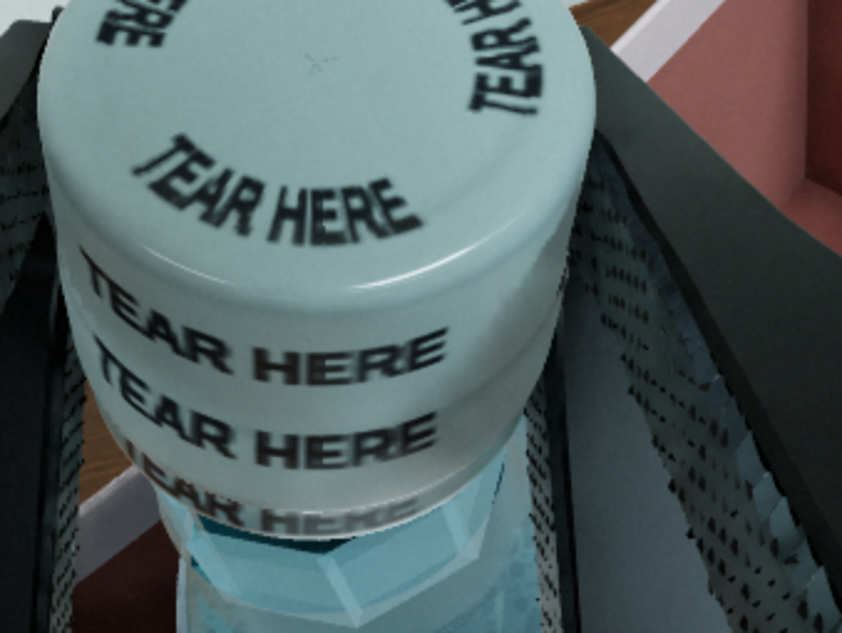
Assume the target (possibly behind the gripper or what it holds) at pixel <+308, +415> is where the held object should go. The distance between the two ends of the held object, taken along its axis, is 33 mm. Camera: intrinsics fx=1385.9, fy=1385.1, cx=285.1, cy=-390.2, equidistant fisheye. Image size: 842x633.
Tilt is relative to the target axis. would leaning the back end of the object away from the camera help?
yes
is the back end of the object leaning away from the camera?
no
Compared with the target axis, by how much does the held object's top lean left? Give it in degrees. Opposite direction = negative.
-11
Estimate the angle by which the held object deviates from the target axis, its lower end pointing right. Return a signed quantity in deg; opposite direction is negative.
-11
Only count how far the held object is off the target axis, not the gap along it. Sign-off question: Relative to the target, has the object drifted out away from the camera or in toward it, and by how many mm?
Out away from the camera, 3 mm
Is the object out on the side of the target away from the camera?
Yes
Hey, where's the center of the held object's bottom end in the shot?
(311, 347)
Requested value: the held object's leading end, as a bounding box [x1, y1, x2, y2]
[90, 176, 533, 544]
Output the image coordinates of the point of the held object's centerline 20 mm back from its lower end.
(314, 191)
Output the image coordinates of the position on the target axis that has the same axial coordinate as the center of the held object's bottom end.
(296, 388)
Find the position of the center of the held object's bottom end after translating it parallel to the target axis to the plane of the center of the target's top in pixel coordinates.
(323, 374)
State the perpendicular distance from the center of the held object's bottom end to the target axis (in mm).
4
